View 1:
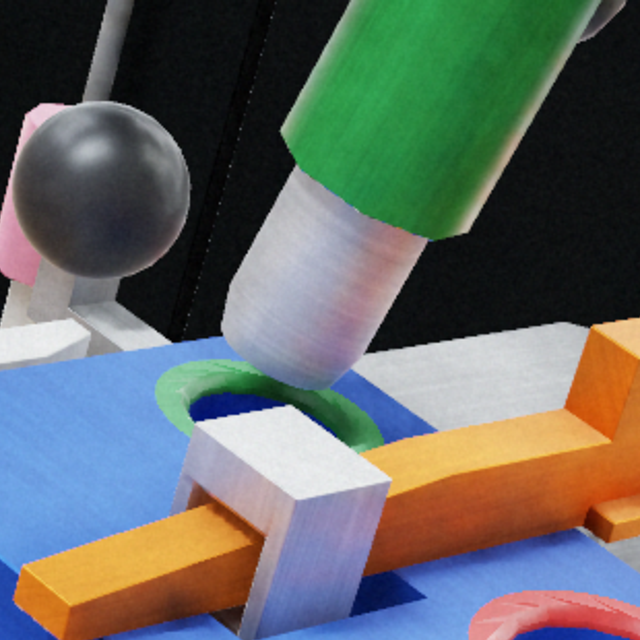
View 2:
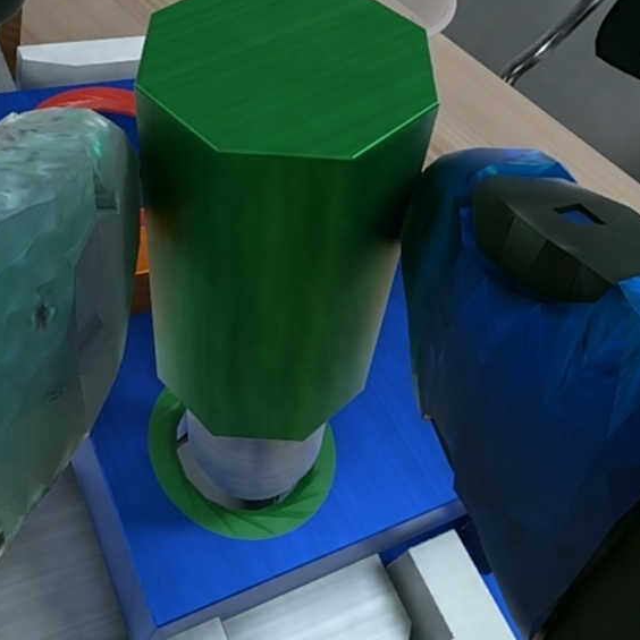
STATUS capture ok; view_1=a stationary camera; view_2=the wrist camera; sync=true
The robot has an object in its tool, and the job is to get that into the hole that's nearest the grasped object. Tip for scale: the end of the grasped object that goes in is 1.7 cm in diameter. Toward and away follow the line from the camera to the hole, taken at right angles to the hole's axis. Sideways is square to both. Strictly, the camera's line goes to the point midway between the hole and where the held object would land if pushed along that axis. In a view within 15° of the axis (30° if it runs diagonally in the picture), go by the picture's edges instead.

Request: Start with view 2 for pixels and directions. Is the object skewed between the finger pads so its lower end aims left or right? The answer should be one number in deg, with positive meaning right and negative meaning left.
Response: 1

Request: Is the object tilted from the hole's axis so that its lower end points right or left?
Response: Right

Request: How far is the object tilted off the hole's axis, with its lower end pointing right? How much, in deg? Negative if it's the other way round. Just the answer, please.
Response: 12

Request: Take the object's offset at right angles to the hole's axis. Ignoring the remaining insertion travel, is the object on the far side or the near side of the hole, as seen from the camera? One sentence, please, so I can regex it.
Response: It is on the near side.

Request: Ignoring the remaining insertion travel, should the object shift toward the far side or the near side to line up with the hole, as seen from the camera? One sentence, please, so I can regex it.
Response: It should shift toward the far side.
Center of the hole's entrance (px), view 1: (270, 417)
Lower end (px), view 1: (276, 355)
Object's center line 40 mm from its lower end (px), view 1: (443, 58)
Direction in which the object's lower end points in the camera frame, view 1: [-0.48, 0.80, 0.36]
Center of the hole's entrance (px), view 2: (243, 441)
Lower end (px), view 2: (253, 447)
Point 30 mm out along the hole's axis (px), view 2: (309, 328)
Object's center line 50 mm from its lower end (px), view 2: (276, 180)
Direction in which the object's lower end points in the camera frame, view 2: [-0.04, 0.68, 0.73]
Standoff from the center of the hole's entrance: 6.1 mm
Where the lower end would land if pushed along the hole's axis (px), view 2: (241, 466)
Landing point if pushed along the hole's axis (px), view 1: (262, 401)

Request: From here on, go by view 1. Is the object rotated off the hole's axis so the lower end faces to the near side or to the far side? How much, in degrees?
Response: Near side, 3 degrees

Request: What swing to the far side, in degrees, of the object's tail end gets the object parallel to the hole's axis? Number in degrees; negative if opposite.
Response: -3
